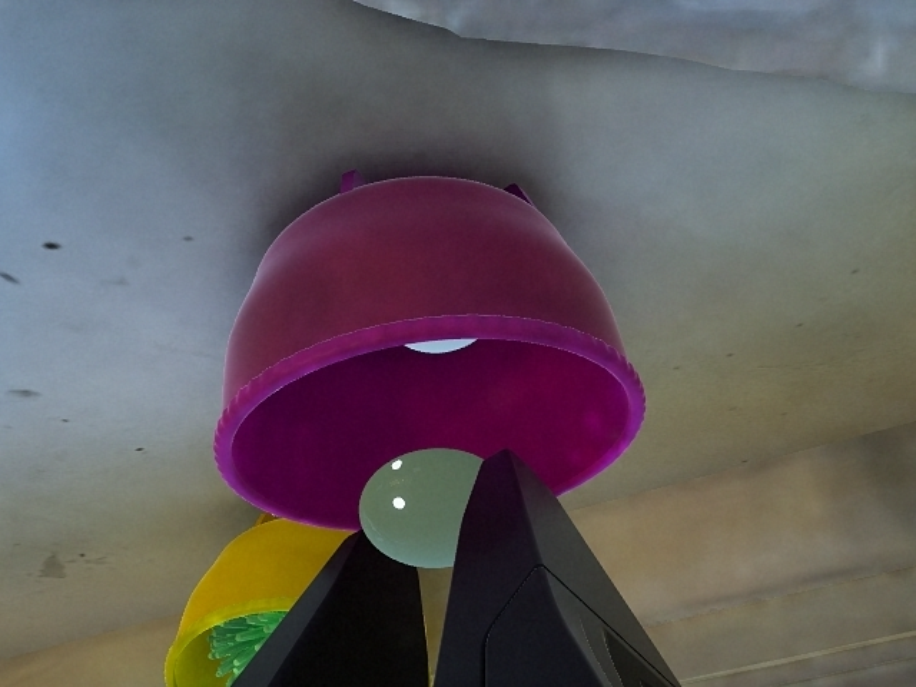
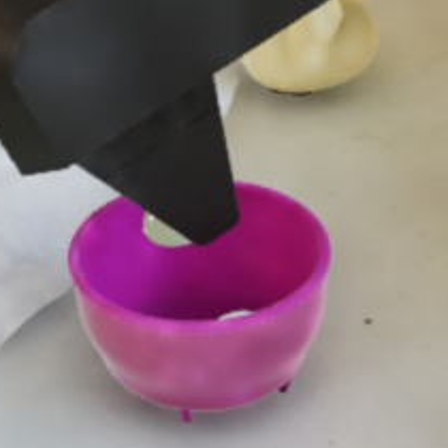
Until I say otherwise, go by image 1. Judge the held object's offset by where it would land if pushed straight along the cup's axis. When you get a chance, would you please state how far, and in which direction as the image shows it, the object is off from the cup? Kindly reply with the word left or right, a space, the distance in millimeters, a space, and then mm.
left 0.6 mm

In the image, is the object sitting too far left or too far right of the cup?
Left

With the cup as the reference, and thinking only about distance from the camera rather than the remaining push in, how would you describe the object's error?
Closer to the camera than the target

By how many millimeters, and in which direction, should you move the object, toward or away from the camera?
0.7 mm away from the camera

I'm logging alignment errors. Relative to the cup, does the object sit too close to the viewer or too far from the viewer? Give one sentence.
It sits too close to the viewer.

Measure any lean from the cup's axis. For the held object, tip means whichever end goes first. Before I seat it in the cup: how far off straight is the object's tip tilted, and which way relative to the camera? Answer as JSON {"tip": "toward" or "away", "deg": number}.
{"tip": "away", "deg": 19}

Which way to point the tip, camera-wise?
Toward the camera.

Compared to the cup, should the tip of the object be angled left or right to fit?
Left.

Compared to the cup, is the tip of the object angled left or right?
Right.

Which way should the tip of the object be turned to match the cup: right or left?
Left
